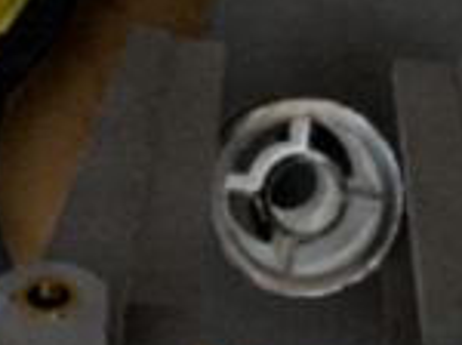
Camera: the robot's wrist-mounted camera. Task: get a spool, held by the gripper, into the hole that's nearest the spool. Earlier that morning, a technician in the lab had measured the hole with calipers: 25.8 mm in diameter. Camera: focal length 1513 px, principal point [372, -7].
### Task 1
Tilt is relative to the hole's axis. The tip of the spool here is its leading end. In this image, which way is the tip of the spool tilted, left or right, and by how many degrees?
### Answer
Left, 10 degrees
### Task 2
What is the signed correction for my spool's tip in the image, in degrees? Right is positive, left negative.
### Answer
10°
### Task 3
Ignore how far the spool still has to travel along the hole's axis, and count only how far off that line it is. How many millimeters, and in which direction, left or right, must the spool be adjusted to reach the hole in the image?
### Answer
4.3 mm, right
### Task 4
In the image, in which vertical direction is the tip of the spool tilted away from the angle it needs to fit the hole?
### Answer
Down
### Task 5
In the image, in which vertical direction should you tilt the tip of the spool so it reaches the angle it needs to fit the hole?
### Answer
Up
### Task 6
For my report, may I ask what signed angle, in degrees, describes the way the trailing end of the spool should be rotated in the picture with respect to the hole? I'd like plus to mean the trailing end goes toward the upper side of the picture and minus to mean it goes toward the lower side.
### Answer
-2°
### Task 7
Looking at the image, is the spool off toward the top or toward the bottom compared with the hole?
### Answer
It's off toward the top of the image.
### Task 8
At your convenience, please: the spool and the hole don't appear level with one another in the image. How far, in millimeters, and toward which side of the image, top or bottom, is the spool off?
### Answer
Toward the top, 4.9 mm
